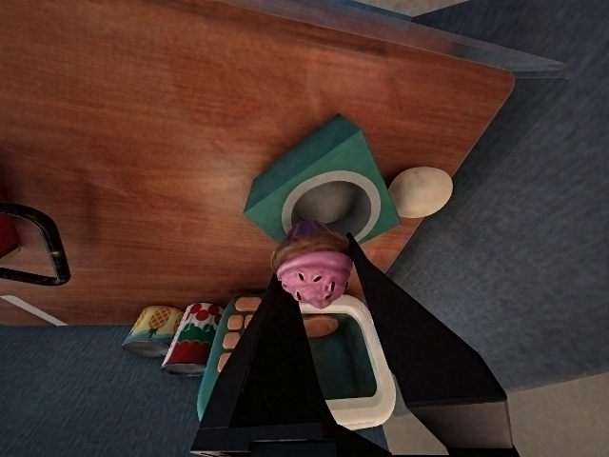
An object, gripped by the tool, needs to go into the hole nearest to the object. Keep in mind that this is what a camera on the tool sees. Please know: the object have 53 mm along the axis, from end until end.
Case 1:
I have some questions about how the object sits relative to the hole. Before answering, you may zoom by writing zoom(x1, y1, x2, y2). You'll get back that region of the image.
zoom(160, 160, 410, 410)
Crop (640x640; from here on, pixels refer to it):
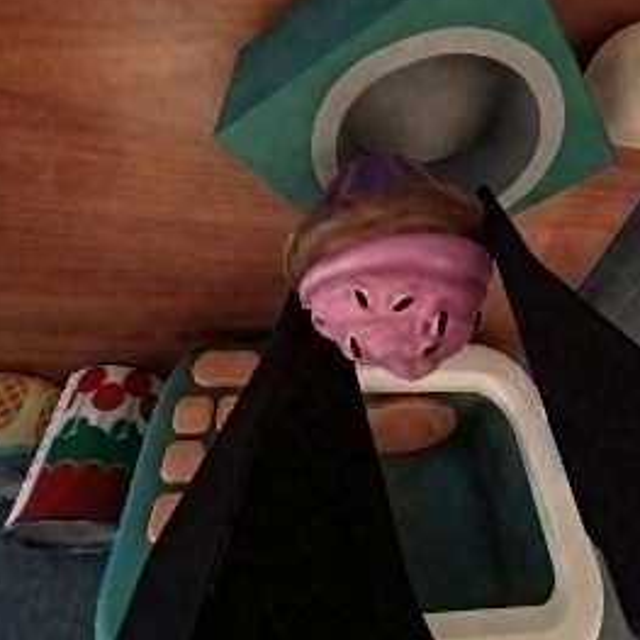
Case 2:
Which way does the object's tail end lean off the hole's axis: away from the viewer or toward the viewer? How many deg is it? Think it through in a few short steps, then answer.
If it were straight, the object would be seen about 41° from end-on
It's seen about 52° from end-on
Its tail end leans 52 - 41 = 11° away from the viewer, so its leading end points toward the viewer
Answer: 11 degrees away
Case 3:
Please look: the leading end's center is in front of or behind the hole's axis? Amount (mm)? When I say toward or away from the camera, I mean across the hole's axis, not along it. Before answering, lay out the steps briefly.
Leading end at (378, 182), hole at (438, 148)
Gap along the axis ≈ 4.5 mm
Pushed straight in, it lands at (377, 172)
Its miss has a component of 9.2 px away from the viewer
Scale that way ≈ 2.73 px/mm
Offset = 9.2 / 2.73 = 3.4 mm
Answer: 3.4 mm behind
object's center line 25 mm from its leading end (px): (392, 261)
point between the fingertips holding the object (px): (399, 242)
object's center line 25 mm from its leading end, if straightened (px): (388, 250)
